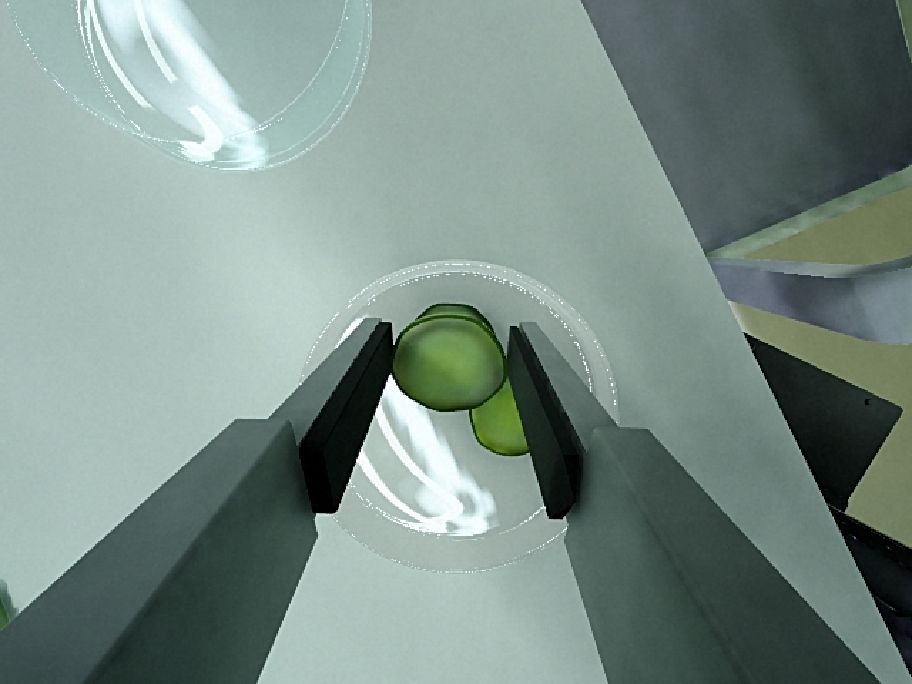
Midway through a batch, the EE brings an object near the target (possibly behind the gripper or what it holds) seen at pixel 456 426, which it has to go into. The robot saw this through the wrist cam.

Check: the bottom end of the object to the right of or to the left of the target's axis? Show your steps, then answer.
Leading end at x=451, y=361, target at x=456, y=426
Gap along the axis ≈ 14.0 mm
Pushed straight in, it lands at x=451, y=353
Its miss has a component of 4.9 px to the left
Scale that way ≈ 3.13 px/mm
Offset = 4.9 / 3.13 = 1.6 mm
=> Left
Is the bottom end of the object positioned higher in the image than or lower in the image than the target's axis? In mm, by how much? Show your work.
Leading end at x=451, y=361, target at x=456, y=426
Gap along the axis ≈ 14.0 mm
Pushed straight in, it lands at x=451, y=353
Its miss has a component of 72.4 px toward the top of the picture
Scale that way ≈ 3.06 px/mm
Offset = 72.4 / 3.06 = 23.7 mm
=> Higher, 23.7 mm
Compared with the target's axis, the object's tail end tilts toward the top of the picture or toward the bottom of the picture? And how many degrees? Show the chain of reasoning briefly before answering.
Leading end at x=451, y=361
10 mm back along its center line: x=450, y=383
If it were straight, that would be at x=450, y=368
The difference has a component of 15.9 px toward the bottom of the picture
At about 4.08 px/mm, that's 15.9 / 4.08 = 3.9 mm
Its tail end leans asin(3.9 / 10) = 23° that way, so its leading end points toward the top of the picture
=> Down, 23°
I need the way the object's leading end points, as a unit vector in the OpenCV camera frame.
[0.01, -0.49, 0.87]
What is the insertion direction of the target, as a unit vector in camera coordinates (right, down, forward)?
[0.00, -0.11, 0.99]
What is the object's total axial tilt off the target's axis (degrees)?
23°
